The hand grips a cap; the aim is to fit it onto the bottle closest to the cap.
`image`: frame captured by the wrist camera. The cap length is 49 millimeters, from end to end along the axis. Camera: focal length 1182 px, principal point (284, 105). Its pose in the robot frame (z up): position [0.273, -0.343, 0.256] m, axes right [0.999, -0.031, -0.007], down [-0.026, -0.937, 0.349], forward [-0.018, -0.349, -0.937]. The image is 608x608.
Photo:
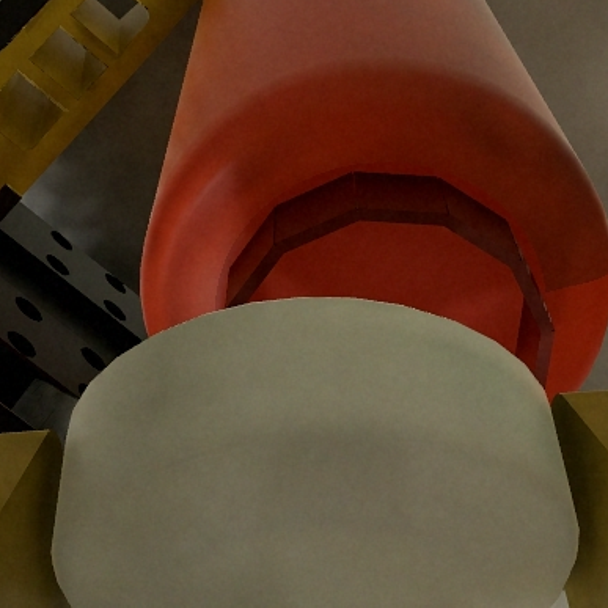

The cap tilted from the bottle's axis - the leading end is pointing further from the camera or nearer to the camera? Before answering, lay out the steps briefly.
Leading end at (310, 442)
10 mm back along its center line: (315, 554)
If it were straight, that would be at (311, 523)
The difference has a component of 37.1 px further from the camera
At about 10.54 px/mm, that's 37.1 / 10.54 = 3.5 mm
Its back end leans asin(3.5 / 10) = 20° that way, so its leading end points nearer to the camera
Answer: nearer
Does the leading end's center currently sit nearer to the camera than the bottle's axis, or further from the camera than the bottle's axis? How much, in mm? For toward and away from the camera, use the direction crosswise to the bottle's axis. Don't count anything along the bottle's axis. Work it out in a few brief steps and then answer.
Leading end at (310, 442), bottle at (385, 357)
Gap along the axis ≈ 21.8 mm
Pushed straight on, it lands at (307, 309)
Its miss has a component of 52.7 px nearer to the camera
Scale that way ≈ 8.52 px/mm
Offset = 52.7 / 8.52 = 6.2 mm
Answer: 6.2 mm nearer
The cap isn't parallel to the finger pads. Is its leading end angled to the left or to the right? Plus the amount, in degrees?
1° right
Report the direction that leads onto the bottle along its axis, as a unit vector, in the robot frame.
[0.00, 0.00, -1.00]
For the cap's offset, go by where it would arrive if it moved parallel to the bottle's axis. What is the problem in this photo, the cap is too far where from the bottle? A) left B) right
A
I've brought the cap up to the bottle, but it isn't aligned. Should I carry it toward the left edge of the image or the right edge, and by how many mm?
The right edge, 7.6 mm
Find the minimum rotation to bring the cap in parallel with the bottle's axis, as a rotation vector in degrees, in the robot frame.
[-21, -1, 0]
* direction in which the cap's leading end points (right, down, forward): [-0.02, -0.66, 0.75]
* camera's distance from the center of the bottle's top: 12.5 cm
